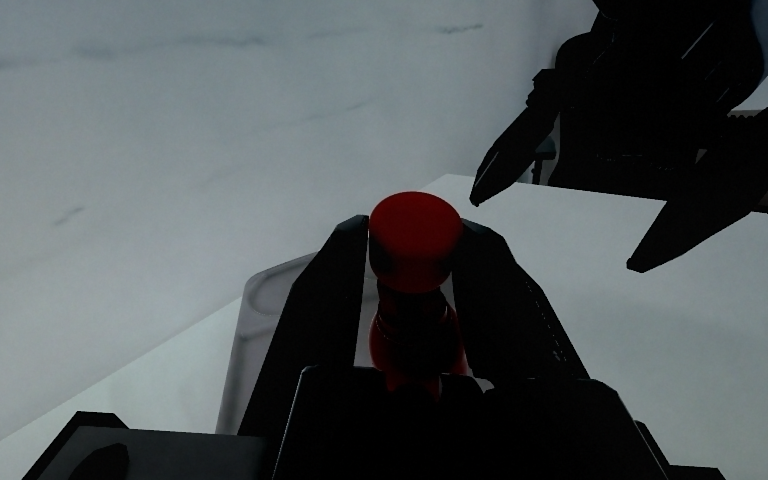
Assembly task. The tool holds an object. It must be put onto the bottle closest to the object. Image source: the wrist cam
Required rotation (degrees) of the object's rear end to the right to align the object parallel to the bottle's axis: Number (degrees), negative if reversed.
-10
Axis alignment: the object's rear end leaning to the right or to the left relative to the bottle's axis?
right
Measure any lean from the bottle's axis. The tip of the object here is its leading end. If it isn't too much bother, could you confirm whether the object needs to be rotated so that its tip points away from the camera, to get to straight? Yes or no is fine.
No
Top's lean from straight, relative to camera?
19° toward the camera.
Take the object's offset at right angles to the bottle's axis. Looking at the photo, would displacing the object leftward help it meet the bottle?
Yes
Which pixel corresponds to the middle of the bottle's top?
(408, 274)
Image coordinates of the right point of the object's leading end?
(451, 256)
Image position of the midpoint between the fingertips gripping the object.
(411, 221)
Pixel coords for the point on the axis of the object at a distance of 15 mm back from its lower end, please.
(414, 230)
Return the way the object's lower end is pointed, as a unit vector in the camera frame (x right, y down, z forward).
[-0.03, 0.65, 0.76]
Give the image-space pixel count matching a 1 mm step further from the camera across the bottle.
1.6
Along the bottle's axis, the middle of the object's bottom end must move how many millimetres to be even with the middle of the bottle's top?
8 mm
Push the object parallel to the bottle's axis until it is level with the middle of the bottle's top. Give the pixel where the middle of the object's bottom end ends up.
(412, 274)
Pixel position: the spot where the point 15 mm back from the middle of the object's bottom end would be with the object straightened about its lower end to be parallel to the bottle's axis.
(405, 221)
